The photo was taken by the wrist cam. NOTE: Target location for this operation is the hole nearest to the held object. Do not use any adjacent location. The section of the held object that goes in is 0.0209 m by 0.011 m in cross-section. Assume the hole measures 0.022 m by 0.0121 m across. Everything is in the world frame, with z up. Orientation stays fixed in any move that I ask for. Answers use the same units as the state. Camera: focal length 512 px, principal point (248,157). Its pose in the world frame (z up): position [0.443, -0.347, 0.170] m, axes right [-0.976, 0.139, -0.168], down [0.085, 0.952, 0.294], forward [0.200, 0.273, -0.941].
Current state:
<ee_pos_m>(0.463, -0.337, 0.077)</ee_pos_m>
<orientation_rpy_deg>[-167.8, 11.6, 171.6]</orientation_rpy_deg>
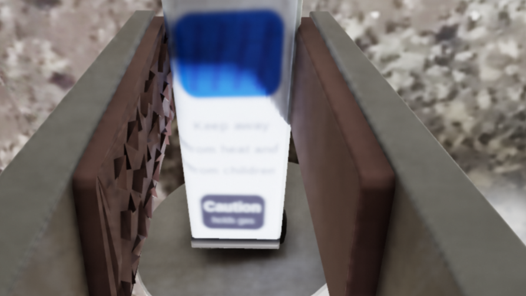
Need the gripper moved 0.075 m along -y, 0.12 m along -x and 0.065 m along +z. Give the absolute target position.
(0.343, -0.412, 0.142)
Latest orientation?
[-167.8, 11.6, 171.6]
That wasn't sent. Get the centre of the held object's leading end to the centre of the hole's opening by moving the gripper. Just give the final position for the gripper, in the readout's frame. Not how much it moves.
(0.463, -0.335, 0.071)
